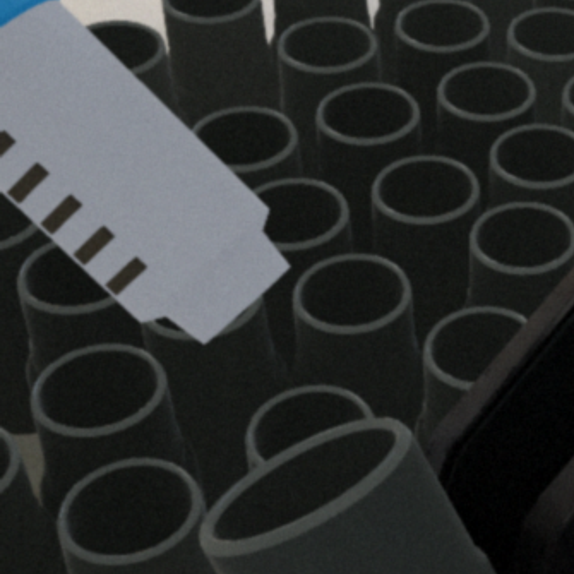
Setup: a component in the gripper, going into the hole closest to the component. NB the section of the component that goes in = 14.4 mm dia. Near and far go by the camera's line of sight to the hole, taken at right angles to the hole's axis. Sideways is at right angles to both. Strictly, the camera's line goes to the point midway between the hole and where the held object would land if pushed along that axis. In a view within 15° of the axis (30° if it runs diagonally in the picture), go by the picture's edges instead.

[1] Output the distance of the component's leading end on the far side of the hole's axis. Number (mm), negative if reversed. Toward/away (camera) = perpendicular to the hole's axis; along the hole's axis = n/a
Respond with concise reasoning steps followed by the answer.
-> Leading end at (247, 304), hole at (303, 478)
Gap along the axis ≈ 18.1 mm
Pushed straight in, it lands at (342, 468)
Its miss has a component of 10.7 px to the near side
Scale that way ≈ 3.61 px/mm
Offset = 10.7 / 3.61 = 3.0 mm
So: -3.0
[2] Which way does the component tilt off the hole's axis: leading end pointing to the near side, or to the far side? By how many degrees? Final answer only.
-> near side, 12 degrees
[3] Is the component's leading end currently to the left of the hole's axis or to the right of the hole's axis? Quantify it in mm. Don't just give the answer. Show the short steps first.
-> Leading end at (247, 304), hole at (303, 478)
Gap along the axis ≈ 18.1 mm
Pushed straight in, it lands at (342, 468)
Its miss has a component of 38.4 px right
Scale that way ≈ 11.41 px/mm
Offset = 38.4 / 11.41 = 3.4 mm
So: right, 3.4 mm
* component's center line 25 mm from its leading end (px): (34, 98)
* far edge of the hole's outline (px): (288, 450)
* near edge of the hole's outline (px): (320, 508)
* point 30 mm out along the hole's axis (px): (140, 202)
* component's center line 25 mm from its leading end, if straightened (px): (102, 54)
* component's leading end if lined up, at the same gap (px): (208, 316)
